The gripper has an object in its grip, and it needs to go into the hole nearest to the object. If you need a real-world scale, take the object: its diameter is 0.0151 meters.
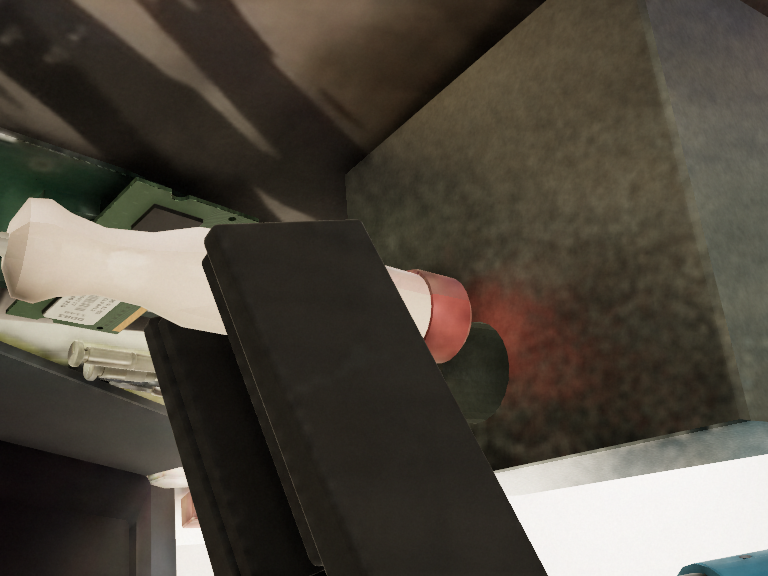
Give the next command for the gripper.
Shift the object 8.1 mm down in the image and 3.3 mm toward the camera. Then push it straight in.
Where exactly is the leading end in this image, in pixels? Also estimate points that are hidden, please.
[448, 321]
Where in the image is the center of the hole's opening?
[473, 372]
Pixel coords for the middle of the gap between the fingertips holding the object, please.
[251, 279]
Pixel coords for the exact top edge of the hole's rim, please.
[479, 321]
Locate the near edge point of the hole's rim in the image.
[508, 377]
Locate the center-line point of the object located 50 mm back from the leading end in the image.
[158, 271]
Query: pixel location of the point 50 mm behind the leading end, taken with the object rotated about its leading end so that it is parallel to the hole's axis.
[157, 280]
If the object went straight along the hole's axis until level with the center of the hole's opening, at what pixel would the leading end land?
[466, 323]
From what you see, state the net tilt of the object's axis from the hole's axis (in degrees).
2°
